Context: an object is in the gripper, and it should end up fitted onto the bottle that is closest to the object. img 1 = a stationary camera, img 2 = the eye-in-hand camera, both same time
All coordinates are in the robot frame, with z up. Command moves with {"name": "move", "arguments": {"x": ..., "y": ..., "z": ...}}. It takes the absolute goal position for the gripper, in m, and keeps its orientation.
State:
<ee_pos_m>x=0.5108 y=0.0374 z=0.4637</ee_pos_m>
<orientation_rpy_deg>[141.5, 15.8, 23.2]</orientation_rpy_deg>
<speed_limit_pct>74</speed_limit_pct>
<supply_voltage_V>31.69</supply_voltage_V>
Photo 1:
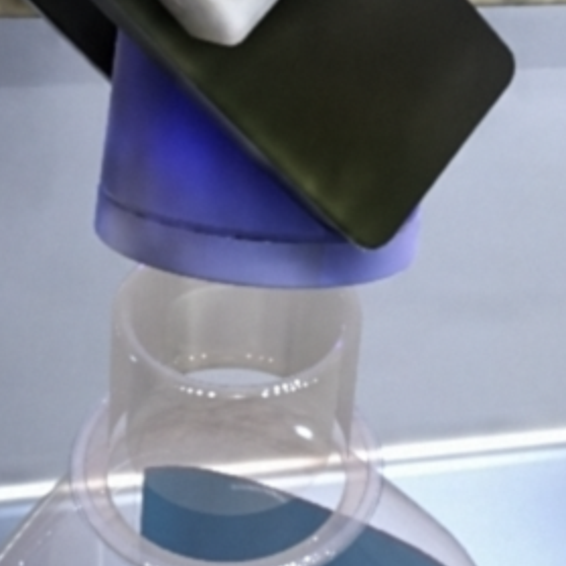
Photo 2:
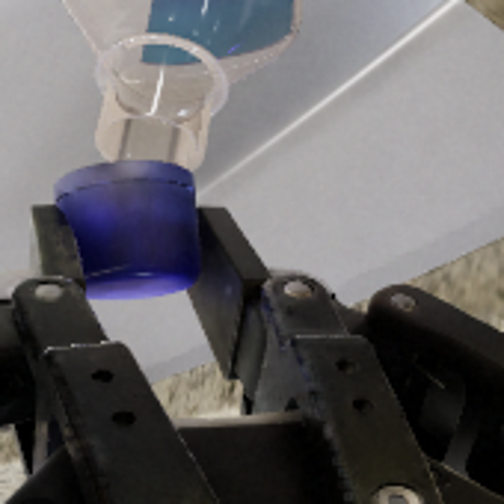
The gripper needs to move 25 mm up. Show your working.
Now at x=0.5108 y=0.0374 z=0.4637
Move by x=0.0000 y=0.0000 z=0.0250
x: 0.5108 + 0.0000 = 0.5108
y: 0.0374 + 0.0000 = 0.0374
z: 0.4637 + 0.0250 = 0.4887
=> {"name": "move", "arguments": {"x": 0.5108, "y": 0.0374, "z": 0.4887}}
